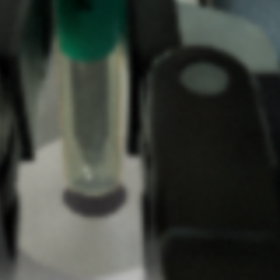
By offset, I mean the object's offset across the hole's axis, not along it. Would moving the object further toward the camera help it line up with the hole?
No

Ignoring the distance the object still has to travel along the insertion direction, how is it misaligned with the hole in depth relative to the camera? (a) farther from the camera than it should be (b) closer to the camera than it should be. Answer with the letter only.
b

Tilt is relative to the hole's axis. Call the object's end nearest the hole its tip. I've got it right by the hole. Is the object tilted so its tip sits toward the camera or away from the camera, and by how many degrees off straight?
Tip away from the camera, 6°

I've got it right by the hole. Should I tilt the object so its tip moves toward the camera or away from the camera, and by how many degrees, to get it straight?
Tip toward the camera, 6°

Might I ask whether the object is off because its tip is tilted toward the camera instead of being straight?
No

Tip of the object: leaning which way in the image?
Left

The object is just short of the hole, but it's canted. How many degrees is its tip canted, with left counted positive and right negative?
+2°

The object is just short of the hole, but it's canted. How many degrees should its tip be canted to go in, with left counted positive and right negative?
-2°
